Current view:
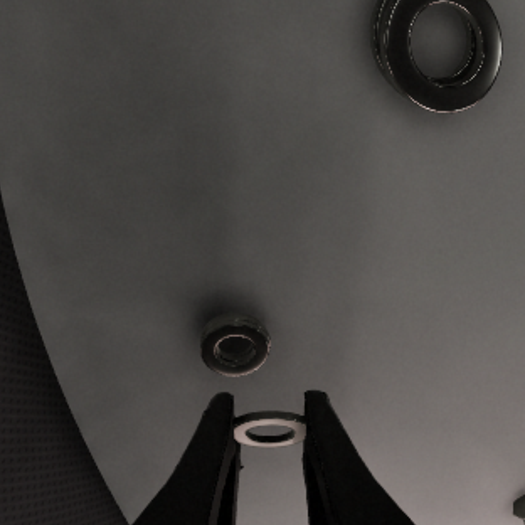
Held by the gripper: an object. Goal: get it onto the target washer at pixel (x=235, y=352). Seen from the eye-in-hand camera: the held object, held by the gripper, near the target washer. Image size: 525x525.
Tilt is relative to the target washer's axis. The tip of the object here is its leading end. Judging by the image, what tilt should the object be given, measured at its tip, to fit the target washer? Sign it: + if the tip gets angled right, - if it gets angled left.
-7°

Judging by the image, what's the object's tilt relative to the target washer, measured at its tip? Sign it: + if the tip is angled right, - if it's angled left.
7°

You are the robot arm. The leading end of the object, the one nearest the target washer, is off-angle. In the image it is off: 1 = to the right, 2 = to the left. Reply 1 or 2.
1

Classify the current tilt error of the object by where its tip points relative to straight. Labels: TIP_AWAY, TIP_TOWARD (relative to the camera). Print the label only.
TIP_TOWARD

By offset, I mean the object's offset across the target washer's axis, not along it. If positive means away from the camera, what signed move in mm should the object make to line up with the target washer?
-2.3 mm

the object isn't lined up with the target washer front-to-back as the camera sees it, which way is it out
back, away from the camera

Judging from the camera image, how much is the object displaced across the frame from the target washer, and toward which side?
6.1 mm toward the right

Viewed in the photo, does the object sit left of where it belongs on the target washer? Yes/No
No
